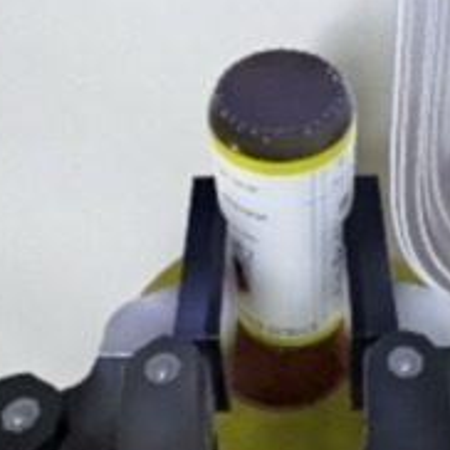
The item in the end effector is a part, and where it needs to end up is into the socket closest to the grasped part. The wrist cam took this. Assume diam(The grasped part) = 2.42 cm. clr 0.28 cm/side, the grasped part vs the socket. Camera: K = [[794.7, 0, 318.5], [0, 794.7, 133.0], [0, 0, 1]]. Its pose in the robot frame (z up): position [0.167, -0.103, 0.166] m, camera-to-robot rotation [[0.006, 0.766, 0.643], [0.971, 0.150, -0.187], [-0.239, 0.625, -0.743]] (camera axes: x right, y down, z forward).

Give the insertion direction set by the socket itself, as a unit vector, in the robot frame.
[1.00, 0.00, 0.00]
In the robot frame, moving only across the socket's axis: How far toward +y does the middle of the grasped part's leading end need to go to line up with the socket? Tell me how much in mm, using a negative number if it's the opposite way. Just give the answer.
-1.6
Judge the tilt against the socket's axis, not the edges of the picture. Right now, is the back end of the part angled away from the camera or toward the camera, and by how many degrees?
Toward the camera, 6.0 degrees
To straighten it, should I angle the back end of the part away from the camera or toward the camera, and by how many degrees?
Away from the camera, 6.0 degrees
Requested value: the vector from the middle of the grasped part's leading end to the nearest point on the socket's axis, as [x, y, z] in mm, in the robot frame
[0.0, -1.6, 2.8]
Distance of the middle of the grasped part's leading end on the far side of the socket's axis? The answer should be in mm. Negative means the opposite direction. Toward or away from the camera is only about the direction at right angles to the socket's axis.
2.2
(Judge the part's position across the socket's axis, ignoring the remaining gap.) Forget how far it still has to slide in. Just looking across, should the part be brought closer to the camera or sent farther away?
closer
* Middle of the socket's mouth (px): (283, 346)
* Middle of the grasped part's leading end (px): (292, 321)
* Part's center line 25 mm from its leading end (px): (289, 256)
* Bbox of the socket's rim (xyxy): [216, 293, 349, 406]
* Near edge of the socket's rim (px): (286, 406)
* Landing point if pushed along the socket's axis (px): (293, 337)
